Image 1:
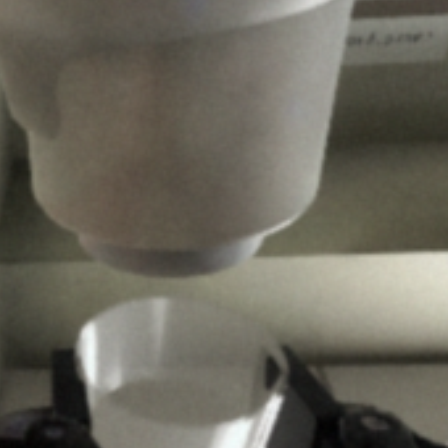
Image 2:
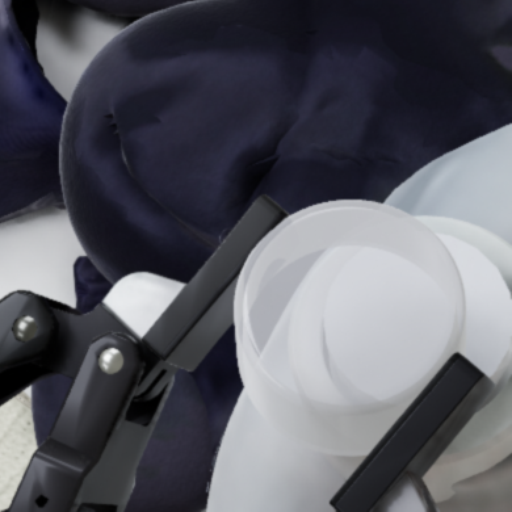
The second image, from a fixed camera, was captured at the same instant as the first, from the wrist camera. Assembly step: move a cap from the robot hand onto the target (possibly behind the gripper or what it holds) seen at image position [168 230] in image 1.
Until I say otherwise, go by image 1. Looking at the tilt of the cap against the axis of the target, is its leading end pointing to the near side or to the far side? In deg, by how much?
Near side, 1 deg
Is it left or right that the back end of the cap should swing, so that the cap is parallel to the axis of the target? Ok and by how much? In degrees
Right, 4 deg
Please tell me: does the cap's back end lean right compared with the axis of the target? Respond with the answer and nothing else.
No
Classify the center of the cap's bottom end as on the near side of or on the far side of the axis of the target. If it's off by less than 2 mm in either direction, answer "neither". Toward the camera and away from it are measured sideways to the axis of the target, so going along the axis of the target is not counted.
Near side
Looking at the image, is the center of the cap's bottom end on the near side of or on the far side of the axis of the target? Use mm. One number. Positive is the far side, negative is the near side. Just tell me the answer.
-17.9
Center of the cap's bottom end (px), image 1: [180, 354]
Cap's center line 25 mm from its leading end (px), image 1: [168, 434]
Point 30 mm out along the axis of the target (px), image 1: [163, 339]
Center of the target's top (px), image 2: [417, 317]
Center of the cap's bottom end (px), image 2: [350, 346]
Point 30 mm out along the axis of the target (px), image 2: [409, 266]
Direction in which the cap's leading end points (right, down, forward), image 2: [0.14, 0.36, 0.92]
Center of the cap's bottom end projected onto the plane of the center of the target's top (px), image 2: [358, 378]
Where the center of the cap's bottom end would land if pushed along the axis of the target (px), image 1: [185, 273]
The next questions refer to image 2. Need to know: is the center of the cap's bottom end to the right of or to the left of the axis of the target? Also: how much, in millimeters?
Left, 14.6 mm
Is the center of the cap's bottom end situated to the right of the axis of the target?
No
